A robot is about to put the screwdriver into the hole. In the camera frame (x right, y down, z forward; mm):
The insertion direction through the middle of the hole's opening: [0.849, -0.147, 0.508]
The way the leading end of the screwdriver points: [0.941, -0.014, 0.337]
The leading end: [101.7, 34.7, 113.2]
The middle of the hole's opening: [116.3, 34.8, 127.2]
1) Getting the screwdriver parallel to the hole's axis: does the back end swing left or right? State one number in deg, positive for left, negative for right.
-12.7

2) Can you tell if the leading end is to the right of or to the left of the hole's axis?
right

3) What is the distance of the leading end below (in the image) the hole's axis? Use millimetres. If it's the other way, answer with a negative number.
-4

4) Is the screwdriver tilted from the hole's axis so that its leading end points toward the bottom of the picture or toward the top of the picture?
down
